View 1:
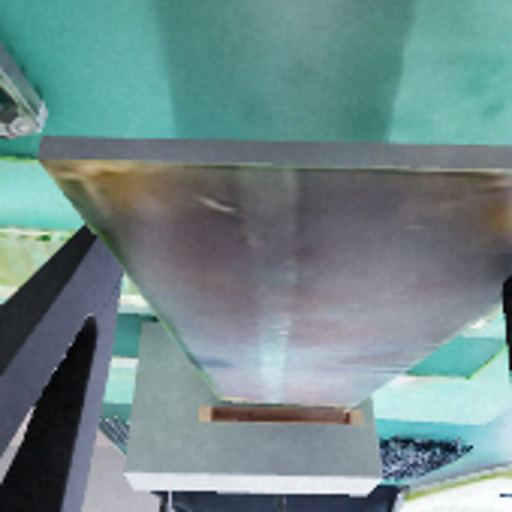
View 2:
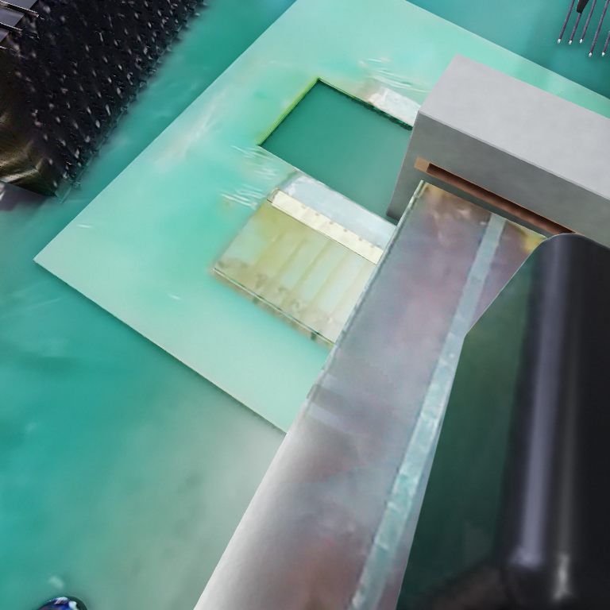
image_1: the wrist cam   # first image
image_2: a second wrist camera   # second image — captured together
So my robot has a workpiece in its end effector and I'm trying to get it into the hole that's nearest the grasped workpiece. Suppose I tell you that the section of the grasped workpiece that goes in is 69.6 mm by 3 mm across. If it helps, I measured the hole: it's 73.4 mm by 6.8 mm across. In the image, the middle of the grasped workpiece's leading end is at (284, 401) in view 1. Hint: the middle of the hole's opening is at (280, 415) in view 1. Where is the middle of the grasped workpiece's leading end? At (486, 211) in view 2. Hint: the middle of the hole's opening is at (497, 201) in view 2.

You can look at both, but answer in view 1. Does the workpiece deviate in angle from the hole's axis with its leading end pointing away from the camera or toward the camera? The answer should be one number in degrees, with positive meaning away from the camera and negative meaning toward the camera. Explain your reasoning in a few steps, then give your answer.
If it were straight, the workpiece would be seen about 18° from end-on
It's seen about 6° from end-on
Its tail end leans 18 - 6 = 12° toward the camera, so its leading end points away from the camera
Answer: 12
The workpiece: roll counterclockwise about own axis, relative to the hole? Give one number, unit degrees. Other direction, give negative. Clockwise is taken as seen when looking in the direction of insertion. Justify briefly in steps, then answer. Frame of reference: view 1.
Across its leading end, its midline runs from (219, 397) to (351, 405)
Matched to the hole, that would run from (219, 400) to (351, 401)
So it's rolled about 3° clockwise
Answer: -3
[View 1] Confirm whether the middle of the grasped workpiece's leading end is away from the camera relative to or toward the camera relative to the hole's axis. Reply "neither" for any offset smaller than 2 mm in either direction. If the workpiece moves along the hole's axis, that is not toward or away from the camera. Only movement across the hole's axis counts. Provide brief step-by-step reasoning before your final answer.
View 1: leading end at (284, 401), hole at (280, 415)
View 2: leading end at (486, 211), hole at (497, 201)
Let g be the gap along the axis, d the offset away from view 1's camera, and s the offset to the right in view 1
s ≈ -0.1 mm
In view 1 it looks 7.4 mm out along the axis: 0.29 g + 0.96 d = 7.4
In view 2 it looks 6.5 mm out along the axis: 0.75 g + 0.61 d - 0.25 s = 6.5
Solving: g = 3.1 mm, d = 6.8 mm
Answer: Away
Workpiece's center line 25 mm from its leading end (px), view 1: (286, 396)
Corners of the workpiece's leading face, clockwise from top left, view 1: (219, 394), (351, 402), (351, 408), (219, 400)
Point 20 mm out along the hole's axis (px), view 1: (284, 403)
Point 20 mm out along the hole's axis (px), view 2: (481, 231)
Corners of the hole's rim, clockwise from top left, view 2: (429, 162), (575, 232), (568, 240), (426, 171)
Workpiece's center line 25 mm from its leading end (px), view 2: (473, 244)
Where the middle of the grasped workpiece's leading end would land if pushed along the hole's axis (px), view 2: (488, 207)
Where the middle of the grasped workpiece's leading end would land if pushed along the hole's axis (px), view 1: (284, 402)
